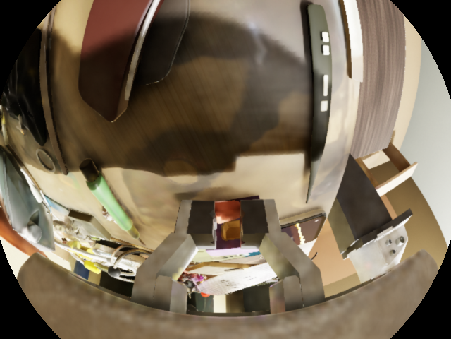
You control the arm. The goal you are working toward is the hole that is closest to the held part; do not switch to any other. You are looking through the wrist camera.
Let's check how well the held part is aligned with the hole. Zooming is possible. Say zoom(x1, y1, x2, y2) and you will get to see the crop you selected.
zoom(190, 170, 290, 270)
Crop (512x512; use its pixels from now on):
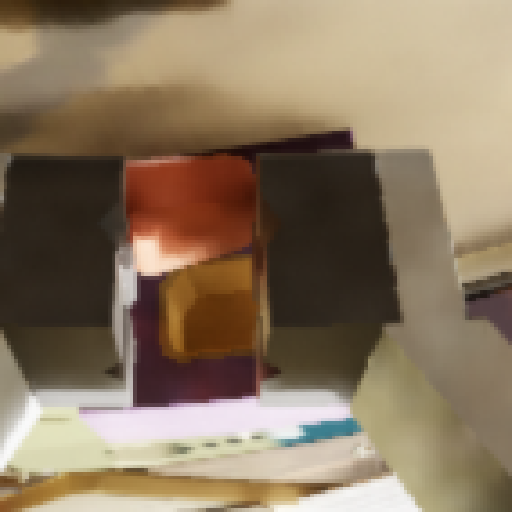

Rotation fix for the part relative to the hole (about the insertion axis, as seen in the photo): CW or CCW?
CW

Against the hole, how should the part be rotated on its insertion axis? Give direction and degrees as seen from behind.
Clockwise 13.4°

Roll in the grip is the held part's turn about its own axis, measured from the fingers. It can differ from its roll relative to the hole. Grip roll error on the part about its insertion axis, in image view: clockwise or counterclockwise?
counterclockwise

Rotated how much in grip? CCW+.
+16.2°
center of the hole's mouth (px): (245, 303)
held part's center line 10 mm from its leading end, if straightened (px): (171, 188)

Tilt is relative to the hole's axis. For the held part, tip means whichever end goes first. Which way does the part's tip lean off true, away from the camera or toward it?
Away

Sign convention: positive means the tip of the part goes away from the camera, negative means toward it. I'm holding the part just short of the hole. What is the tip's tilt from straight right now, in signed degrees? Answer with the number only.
5.1

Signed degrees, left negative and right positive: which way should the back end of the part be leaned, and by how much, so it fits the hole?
-5.0°

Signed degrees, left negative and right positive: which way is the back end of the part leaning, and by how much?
+5.0°
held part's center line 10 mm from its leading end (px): (183, 193)
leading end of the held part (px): (192, 240)

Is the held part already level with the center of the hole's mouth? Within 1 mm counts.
no

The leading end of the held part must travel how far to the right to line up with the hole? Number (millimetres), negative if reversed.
3.0

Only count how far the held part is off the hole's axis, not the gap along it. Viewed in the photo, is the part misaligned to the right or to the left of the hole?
Left
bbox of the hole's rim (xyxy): [167, 252, 327, 354]
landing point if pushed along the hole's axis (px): (220, 308)
